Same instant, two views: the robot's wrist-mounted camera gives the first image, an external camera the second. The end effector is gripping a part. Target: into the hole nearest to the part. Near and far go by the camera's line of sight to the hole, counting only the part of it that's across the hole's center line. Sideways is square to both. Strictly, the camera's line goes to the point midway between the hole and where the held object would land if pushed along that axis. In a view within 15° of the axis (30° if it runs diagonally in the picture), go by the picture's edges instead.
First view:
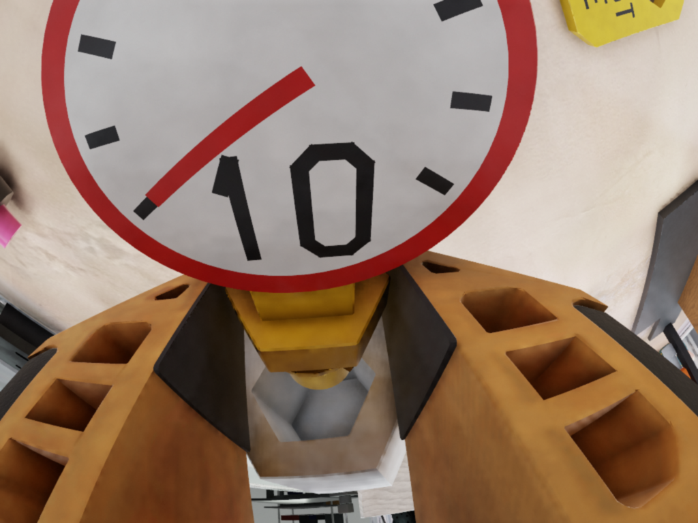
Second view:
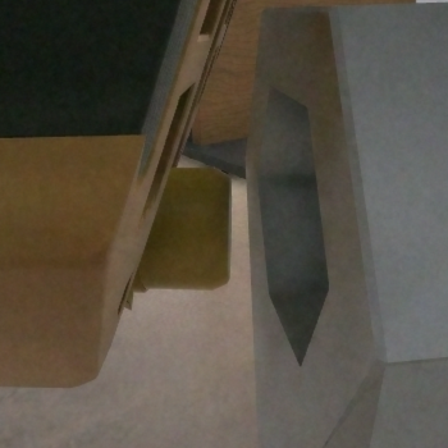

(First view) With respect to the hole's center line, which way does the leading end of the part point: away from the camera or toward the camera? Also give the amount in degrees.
Away, 5.9°
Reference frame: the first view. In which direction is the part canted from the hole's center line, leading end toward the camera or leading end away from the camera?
Away
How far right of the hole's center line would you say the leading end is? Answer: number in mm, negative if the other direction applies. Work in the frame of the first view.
4.6
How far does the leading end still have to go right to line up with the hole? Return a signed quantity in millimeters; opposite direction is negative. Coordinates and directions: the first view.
-4.6
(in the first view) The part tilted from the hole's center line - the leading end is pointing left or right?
Left
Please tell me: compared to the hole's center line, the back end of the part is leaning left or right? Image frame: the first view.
Right
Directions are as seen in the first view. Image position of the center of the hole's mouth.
(310, 384)
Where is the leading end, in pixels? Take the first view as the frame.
(319, 363)
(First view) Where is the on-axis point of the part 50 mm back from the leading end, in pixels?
(289, 164)
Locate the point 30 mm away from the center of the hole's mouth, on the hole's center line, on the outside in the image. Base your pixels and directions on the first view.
(263, 315)
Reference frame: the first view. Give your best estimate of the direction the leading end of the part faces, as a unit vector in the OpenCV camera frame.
[0.00, 0.70, 0.71]
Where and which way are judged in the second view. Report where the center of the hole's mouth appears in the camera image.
(284, 219)
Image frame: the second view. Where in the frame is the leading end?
(230, 229)
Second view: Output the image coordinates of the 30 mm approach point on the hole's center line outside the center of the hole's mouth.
(17, 238)
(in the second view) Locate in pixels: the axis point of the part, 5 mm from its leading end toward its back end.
(189, 228)
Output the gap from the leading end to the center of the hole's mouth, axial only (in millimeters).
5.8 mm
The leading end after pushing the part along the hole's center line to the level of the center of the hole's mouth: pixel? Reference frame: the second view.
(276, 225)
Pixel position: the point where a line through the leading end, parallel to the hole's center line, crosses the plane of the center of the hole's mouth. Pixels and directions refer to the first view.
(325, 373)
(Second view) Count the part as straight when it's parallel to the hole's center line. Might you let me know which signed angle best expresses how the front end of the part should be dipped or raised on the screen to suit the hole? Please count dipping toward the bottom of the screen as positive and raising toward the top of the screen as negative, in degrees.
-5.2°
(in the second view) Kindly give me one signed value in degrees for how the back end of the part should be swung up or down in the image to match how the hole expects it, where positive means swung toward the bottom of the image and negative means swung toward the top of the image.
+5.2°
